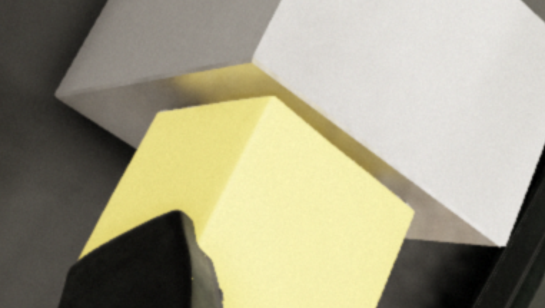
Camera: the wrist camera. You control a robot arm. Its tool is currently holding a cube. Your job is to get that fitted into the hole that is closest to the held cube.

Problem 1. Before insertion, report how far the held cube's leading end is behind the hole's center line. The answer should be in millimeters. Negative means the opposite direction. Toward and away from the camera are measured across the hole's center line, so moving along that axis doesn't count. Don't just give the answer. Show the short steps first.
Leading end at (283, 158), hole at (281, 157)
Gap along the axis ≈ 4.1 mm
Pushed straight in, it lands at (293, 137)
Its miss has a component of 22.6 px toward the viewer
Scale that way ≈ 1.67 px/mm
Offset = 22.6 / 1.67 = 13.5 mm
Answer: -13.5

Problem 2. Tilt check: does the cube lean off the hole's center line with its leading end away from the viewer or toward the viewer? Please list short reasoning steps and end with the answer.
If it were straight, the cube would be seen about 73° from end-on
It's seen about 70° from end-on
Its back end leans 73 - 70 = 3° toward the viewer, so its leading end points away from the viewer
Answer: away

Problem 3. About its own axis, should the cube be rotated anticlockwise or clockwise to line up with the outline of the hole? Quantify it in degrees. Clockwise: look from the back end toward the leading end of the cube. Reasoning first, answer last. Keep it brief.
Across its leading end, its midline runs from (210, 101) to (349, 210)
Matched to the hole, that would run from (208, 101) to (352, 210)
So it's rolled about 3° clockwise
Answer: anticlockwise, 3°

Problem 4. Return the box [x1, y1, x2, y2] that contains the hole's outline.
[158, 97, 415, 208]

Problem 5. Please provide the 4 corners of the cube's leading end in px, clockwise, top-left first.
(156, 109), (275, 91), (419, 211), (289, 209)

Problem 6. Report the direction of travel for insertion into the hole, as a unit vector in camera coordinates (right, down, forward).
[0.42, -0.86, 0.30]

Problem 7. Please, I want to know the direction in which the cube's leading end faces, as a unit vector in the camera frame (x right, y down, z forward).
[0.41, -0.84, 0.36]

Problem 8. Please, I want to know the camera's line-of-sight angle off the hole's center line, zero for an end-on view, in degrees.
73°
